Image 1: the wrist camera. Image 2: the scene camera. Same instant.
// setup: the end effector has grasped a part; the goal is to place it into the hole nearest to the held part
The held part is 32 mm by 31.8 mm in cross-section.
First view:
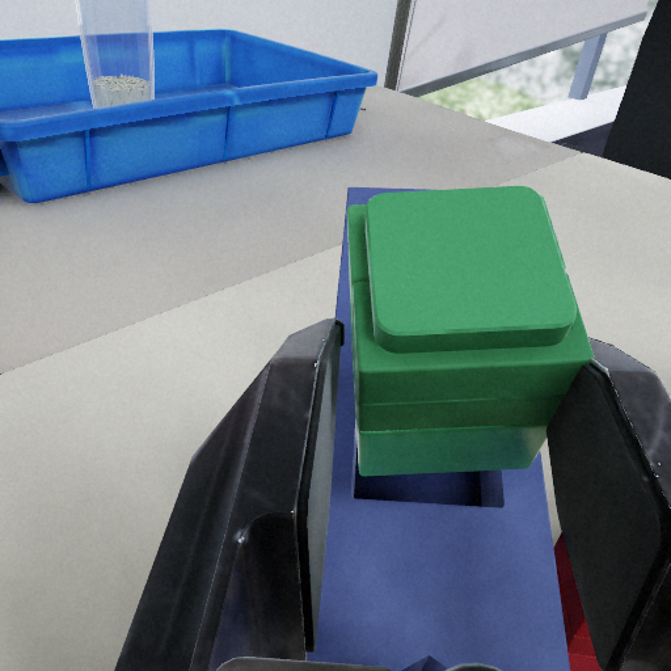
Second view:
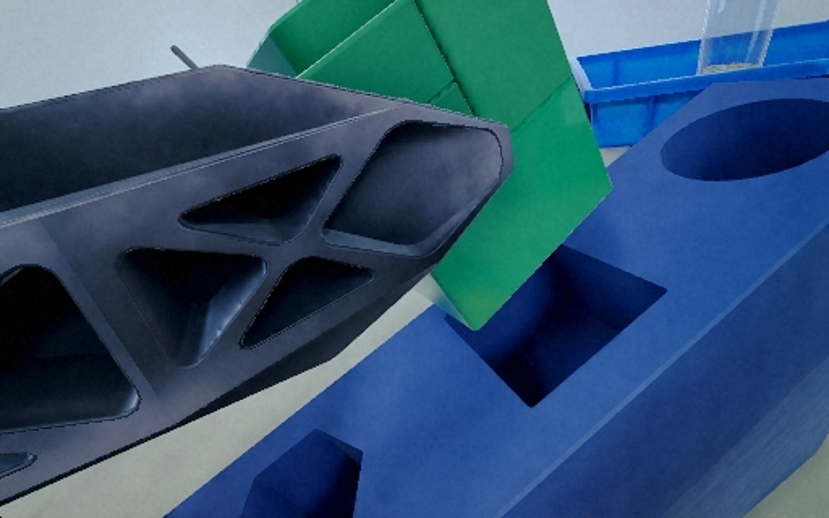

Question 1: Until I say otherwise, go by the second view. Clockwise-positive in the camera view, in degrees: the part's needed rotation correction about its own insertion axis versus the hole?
6.4°

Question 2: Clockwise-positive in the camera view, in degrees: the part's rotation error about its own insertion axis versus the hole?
-6.4°

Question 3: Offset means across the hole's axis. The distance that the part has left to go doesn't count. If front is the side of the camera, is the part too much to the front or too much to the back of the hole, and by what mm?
Too much to the front, 0.9 mm.

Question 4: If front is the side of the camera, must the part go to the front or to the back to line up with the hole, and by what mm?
To the back, 0.9 mm.

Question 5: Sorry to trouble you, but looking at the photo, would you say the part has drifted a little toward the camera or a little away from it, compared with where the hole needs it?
toward

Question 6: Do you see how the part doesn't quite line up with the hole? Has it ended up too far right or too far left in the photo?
It's ended up too far left.

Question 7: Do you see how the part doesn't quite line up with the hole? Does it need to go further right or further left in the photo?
It needs to go further right.

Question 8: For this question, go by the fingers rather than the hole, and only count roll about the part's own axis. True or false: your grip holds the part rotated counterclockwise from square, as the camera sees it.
True

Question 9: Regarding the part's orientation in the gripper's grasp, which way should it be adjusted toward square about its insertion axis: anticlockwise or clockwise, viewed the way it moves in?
Clockwise

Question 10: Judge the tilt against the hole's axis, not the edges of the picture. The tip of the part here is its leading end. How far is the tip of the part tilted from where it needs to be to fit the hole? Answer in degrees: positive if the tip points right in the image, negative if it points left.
+3.4°

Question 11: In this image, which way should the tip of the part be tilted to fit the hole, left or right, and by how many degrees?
Left, 3.4 degrees
